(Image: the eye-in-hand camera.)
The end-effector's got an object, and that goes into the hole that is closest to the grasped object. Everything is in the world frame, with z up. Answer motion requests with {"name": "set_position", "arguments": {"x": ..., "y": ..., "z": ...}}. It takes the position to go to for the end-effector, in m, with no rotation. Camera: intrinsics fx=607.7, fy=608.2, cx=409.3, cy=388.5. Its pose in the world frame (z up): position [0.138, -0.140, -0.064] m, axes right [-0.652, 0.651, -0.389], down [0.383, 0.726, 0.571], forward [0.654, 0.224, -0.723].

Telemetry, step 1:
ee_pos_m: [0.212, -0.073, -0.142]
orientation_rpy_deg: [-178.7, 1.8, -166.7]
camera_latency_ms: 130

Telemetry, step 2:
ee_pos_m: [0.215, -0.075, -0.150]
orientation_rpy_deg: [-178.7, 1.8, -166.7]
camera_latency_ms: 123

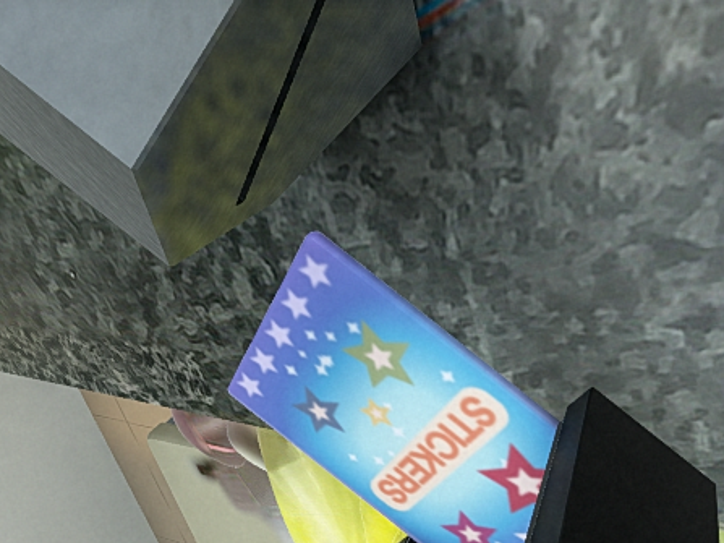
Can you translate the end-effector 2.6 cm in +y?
{"name": "set_position", "arguments": {"x": 0.215, "y": -0.049, "z": -0.150}}
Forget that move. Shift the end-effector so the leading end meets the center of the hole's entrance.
{"name": "set_position", "arguments": {"x": 0.197, "y": -0.104, "z": -0.175}}
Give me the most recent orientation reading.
[-178.7, 1.8, -166.7]
